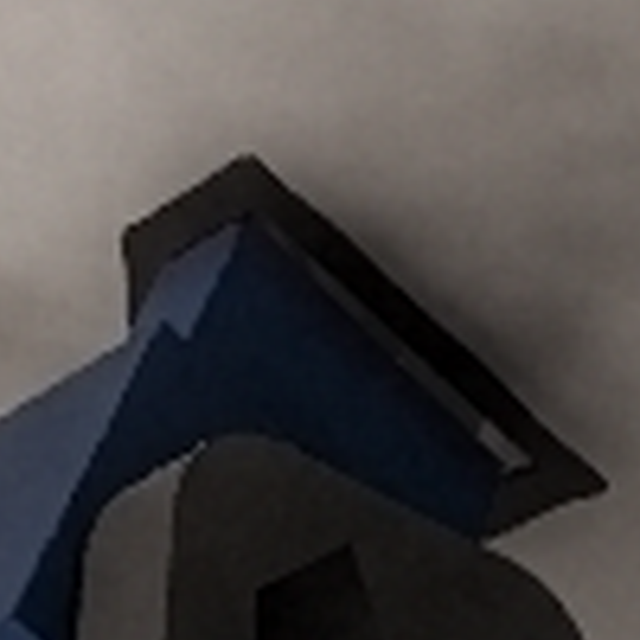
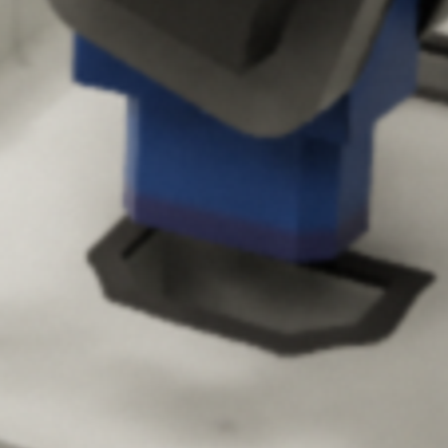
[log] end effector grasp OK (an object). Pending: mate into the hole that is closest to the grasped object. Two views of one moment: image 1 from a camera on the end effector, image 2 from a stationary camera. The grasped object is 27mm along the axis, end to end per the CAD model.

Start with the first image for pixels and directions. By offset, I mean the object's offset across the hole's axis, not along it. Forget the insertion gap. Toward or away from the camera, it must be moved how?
Away from the camera
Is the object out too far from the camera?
No
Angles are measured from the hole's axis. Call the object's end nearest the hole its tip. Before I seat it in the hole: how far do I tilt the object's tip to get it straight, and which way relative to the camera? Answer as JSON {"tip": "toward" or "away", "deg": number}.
{"tip": "toward", "deg": 7}
